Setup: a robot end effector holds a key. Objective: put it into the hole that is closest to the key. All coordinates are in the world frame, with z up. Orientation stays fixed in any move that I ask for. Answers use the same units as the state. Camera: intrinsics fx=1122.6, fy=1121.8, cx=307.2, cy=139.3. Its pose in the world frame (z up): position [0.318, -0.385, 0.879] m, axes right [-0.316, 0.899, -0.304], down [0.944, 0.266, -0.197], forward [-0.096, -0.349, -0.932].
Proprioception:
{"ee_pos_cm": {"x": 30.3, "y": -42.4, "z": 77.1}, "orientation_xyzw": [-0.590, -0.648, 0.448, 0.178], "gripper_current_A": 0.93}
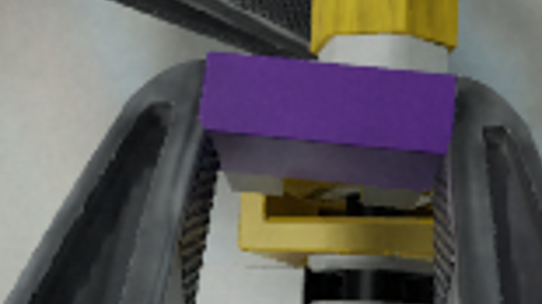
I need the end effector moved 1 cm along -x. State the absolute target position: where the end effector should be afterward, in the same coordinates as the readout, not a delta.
{"x": 29.3, "y": -42.4, "z": 77.1}
